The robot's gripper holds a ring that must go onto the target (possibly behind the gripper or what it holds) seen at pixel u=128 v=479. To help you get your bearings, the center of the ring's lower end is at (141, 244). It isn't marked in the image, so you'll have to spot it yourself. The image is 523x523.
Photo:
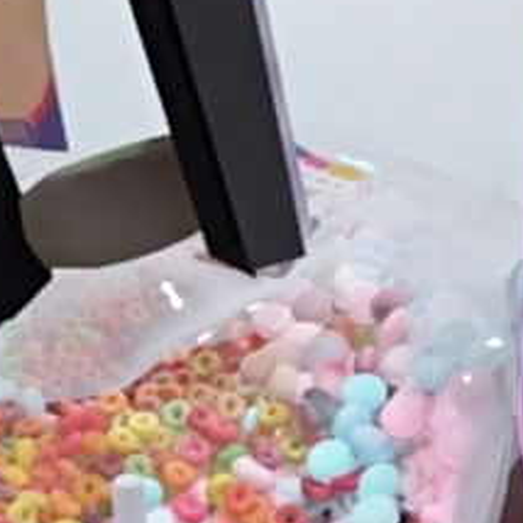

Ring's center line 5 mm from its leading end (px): (121, 187)
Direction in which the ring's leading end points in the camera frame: [0.28, 0.86, 0.44]
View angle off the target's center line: 67.2°
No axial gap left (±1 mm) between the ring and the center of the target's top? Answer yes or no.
No
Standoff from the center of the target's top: 22.3 mm
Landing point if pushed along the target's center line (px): (151, 479)
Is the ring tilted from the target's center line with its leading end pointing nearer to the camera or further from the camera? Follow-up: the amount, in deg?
Further, 1.8°
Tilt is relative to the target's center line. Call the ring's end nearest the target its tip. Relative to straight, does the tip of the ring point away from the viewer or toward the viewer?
away
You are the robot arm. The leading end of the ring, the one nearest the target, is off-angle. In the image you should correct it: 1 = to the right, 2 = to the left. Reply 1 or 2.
2
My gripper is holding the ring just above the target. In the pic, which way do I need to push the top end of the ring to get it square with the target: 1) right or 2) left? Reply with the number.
1
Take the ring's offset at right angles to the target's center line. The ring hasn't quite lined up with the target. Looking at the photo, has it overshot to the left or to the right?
It has overshot to the right.
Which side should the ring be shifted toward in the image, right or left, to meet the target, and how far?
Left, 2.2 mm
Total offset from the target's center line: 2.2 mm
